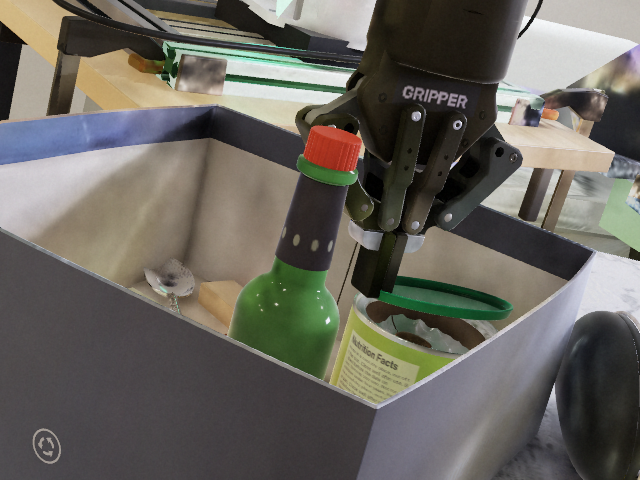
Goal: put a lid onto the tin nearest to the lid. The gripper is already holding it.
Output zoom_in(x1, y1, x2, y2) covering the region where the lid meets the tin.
zoom_in(300, 180, 600, 480)
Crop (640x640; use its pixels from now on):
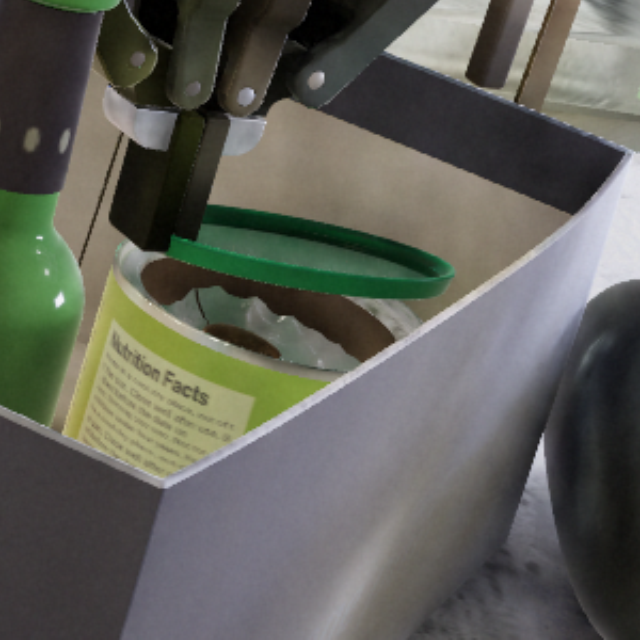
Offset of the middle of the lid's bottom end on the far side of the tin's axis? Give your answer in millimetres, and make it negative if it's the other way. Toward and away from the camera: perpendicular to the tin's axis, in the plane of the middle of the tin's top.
1.1
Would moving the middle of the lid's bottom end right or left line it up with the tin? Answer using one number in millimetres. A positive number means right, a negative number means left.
0.4
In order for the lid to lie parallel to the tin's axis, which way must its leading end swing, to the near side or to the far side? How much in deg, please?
far side, 10 deg
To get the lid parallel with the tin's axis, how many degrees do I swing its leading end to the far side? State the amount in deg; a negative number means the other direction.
10
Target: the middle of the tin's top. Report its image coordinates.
(274, 296)
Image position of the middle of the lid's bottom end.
(284, 260)
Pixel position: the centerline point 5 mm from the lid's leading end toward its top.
(287, 241)
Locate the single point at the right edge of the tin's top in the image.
(434, 347)
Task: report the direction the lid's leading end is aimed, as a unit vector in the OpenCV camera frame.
[-0.17, 0.98, 0.12]
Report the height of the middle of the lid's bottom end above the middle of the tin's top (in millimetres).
10.0 mm
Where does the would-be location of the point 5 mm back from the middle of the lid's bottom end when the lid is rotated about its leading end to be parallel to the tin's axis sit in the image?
(289, 243)
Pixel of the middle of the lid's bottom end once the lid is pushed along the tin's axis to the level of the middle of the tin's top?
(273, 295)
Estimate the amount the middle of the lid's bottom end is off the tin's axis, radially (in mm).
1.2 mm
